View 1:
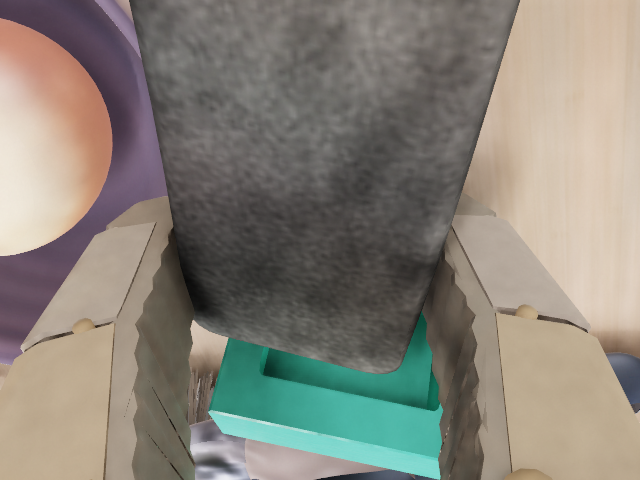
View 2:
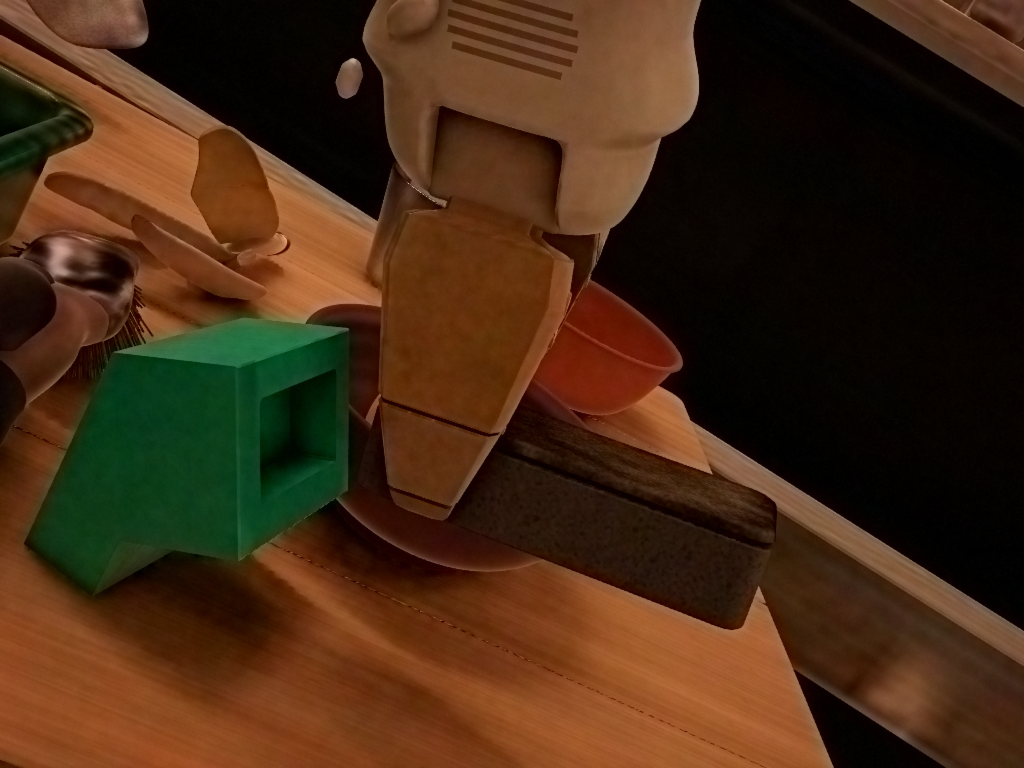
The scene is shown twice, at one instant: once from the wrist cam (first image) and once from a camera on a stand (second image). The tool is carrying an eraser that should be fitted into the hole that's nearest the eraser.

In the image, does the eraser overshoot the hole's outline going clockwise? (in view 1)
Yes.
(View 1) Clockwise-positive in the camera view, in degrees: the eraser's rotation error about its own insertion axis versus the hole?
4°
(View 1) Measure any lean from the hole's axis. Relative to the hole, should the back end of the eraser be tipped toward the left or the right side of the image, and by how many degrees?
Toward the right side, 4 degrees
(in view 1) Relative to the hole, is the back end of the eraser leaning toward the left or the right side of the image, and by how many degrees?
Toward the left side, 4 degrees
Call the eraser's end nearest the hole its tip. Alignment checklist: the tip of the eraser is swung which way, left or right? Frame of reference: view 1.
right
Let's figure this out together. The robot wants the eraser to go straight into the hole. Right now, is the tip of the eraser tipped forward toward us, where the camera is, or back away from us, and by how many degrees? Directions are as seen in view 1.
Forward toward us, 14 degrees.
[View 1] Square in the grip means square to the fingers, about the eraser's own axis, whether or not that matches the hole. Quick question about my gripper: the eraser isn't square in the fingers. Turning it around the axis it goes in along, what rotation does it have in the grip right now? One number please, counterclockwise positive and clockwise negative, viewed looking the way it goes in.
-16°
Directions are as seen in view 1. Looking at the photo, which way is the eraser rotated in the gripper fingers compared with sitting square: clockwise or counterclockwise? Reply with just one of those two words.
clockwise
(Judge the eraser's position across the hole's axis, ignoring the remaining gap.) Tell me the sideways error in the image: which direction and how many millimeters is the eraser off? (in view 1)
Left, 14.6 mm
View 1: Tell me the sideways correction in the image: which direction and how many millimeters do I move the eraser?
Right, 14.6 mm
